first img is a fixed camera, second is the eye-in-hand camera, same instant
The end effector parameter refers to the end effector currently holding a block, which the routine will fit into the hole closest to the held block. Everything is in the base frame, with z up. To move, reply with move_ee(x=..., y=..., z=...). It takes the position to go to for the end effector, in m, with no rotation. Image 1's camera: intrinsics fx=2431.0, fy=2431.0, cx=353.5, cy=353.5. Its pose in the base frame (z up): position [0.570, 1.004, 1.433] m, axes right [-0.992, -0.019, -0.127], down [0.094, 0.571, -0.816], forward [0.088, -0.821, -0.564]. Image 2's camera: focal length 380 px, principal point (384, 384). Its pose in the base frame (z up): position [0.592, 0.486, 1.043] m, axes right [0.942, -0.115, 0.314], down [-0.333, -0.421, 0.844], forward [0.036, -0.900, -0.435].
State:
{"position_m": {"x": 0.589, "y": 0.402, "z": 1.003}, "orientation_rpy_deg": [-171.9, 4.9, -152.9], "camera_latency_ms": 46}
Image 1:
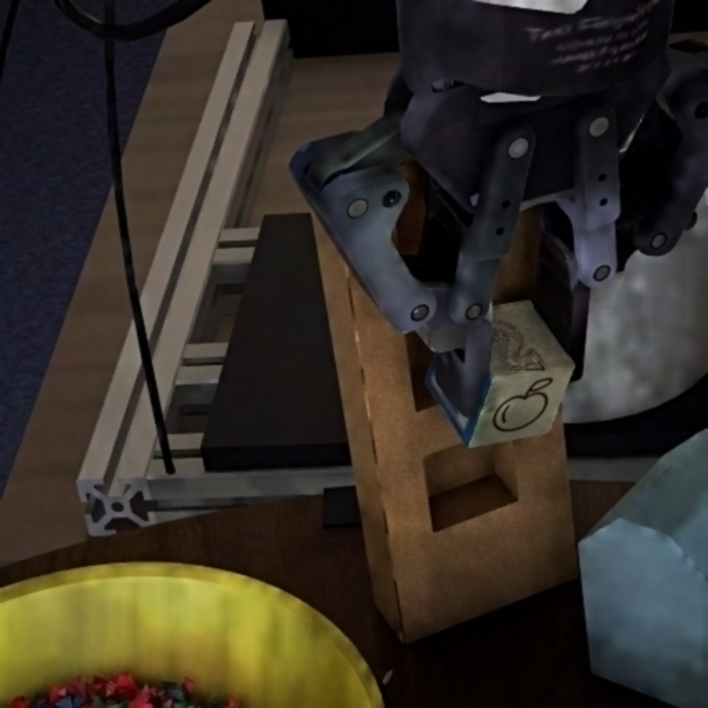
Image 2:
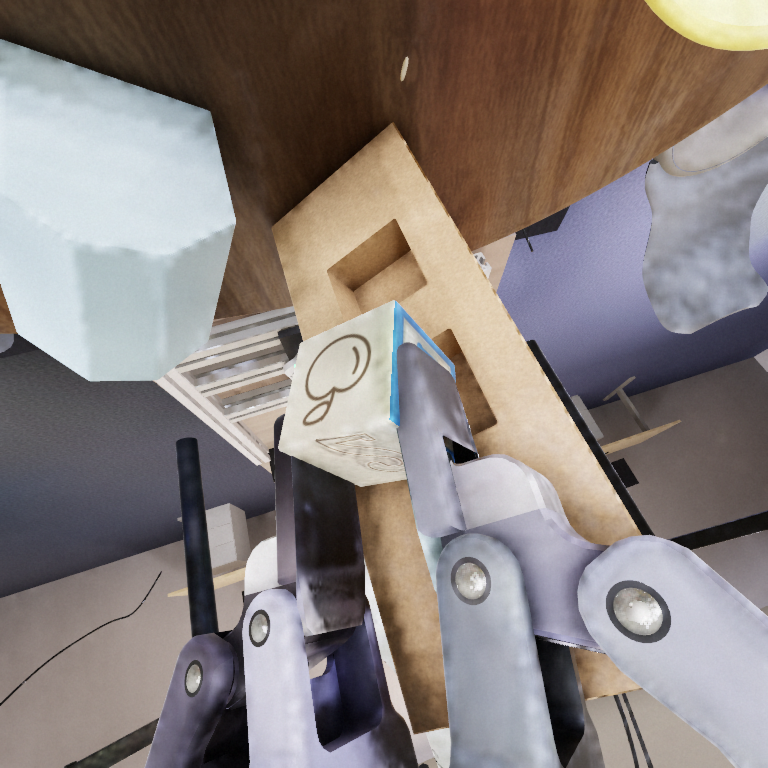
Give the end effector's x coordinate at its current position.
0.589 m

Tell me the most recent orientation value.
[-171.9, 4.9, -152.9]

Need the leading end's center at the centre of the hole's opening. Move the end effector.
move_ee(x=0.596, y=0.399, z=0.996)
